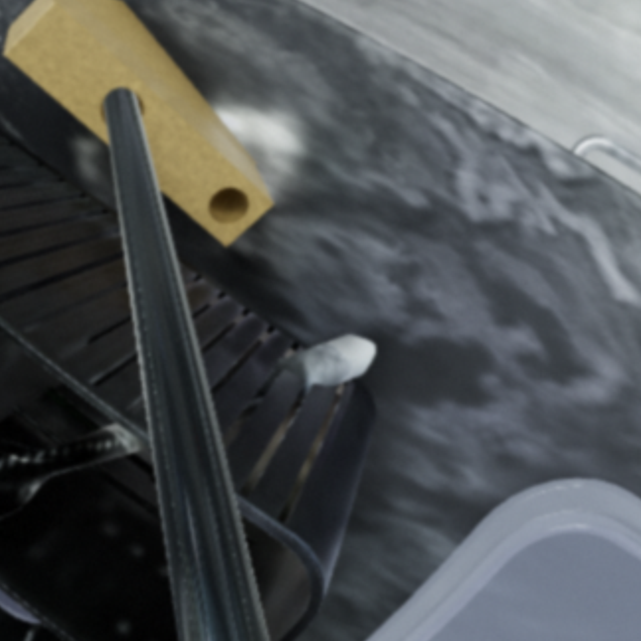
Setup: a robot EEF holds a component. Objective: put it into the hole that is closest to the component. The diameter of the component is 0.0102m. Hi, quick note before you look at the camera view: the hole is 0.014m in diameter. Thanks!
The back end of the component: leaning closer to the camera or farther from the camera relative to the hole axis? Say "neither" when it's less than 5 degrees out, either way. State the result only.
neither
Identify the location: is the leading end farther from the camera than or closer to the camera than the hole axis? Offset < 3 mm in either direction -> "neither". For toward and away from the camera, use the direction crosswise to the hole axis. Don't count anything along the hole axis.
Closer
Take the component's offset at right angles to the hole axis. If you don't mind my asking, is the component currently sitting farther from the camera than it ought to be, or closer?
closer
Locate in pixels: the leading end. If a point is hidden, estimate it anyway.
[120, 103]
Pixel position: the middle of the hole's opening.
[122, 110]
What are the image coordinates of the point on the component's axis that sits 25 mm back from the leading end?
[126, 134]
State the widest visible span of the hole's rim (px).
44
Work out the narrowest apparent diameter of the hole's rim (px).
41
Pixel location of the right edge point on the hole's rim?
[143, 106]
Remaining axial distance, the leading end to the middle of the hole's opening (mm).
11.3 mm
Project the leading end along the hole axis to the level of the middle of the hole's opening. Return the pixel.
[118, 90]
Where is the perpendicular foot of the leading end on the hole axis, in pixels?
[124, 124]
